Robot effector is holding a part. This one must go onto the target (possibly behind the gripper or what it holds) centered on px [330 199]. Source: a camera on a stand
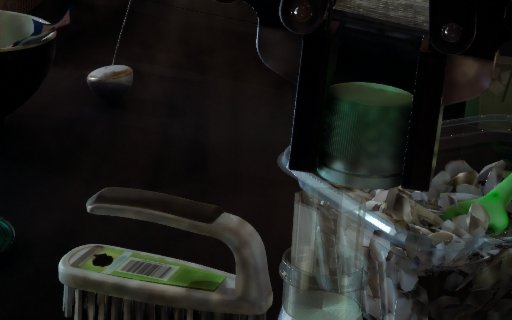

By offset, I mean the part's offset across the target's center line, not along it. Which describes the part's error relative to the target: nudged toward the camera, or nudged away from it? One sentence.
It's nudged away from the camera.

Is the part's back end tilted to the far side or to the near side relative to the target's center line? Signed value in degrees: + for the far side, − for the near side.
1

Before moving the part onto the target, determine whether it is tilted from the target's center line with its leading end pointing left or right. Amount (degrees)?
left, 2°

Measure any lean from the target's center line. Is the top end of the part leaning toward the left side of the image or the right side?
Right side
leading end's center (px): [362, 173]
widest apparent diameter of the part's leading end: 91 px
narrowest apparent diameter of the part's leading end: 30 px
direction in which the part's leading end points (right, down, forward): [-0.08, 0.94, 0.32]
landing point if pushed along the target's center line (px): [359, 200]
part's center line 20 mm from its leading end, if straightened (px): [368, 103]
